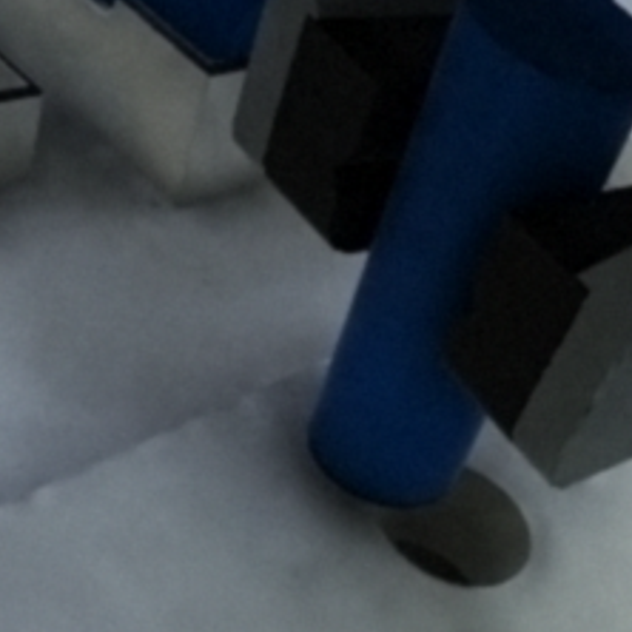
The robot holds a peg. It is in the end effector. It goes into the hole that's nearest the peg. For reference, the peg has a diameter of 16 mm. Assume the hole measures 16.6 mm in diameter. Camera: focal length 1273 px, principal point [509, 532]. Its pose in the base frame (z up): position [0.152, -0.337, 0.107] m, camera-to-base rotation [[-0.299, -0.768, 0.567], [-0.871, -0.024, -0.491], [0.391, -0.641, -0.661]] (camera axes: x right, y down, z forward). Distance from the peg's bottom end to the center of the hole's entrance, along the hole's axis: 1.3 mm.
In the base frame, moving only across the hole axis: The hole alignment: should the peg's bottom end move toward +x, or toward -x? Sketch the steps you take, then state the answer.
Move to the right ≈ 9.7 mm, along [-0.57, -0.82, 0.00]
Move further from the camera ≈ -2.9 mm, along [0.82, -0.57, 0.00]
x: 9.7 × -0.57 + -2.9 × 0.82 = -7.9 mm
=> -x
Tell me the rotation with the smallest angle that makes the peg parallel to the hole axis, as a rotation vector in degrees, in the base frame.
[3, 2, 0]
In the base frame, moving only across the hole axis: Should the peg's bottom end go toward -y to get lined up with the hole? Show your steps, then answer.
Move to the right ≈ 9.7 mm, along [-0.57, -0.82, 0.00]
Move further from the camera ≈ -2.9 mm, along [0.82, -0.57, 0.00]
y: 9.7 × -0.82 + -2.9 × -0.57 = -6.3 mm
=> yes
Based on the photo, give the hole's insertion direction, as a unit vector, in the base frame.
[0.00, 0.00, -1.00]
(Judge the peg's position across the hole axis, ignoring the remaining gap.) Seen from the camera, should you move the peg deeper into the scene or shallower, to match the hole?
Shallower
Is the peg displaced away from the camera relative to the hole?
Yes
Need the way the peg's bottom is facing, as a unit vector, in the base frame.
[0.04, -0.05, -1.00]
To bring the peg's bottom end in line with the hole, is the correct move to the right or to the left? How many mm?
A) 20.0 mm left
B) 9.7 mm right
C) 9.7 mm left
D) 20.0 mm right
B
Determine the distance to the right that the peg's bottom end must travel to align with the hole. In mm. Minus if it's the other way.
+9.7
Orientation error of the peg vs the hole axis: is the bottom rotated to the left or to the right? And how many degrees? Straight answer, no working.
1° right
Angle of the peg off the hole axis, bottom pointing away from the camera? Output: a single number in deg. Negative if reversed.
+4
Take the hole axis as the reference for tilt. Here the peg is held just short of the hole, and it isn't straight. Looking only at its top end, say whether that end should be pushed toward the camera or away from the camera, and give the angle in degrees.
Away from the camera, 4°
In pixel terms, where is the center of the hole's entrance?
[454, 519]
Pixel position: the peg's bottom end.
[383, 450]
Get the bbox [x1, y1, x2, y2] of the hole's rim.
[376, 459, 530, 584]
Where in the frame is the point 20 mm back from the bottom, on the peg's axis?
[445, 305]
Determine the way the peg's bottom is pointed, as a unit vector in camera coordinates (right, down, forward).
[-0.35, 0.61, 0.71]
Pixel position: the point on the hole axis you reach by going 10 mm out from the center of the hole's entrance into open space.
[492, 452]
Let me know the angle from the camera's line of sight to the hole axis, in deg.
48
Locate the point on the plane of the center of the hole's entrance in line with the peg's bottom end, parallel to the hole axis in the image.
[378, 459]
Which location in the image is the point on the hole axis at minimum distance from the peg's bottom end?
[459, 511]
